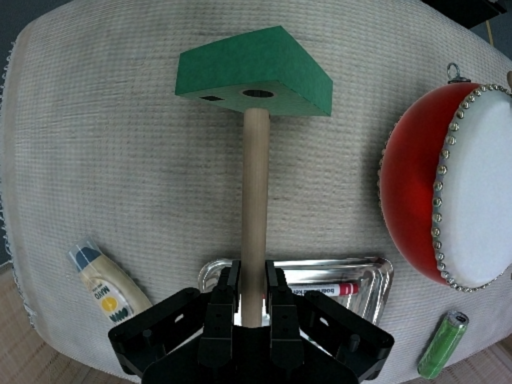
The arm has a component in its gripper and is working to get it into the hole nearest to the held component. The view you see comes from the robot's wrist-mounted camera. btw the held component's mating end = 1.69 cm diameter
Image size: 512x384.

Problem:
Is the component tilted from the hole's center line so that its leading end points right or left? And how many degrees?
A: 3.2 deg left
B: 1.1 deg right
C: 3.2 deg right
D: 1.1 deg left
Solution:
A

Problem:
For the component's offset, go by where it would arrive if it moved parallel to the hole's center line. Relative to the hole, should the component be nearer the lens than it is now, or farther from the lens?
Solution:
Farther
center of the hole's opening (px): (258, 93)
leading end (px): (257, 109)
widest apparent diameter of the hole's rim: 31 px
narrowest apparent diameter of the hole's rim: 7 px
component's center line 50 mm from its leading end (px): (255, 186)
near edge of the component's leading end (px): (257, 107)
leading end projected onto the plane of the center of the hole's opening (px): (258, 90)
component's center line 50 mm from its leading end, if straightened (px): (250, 186)
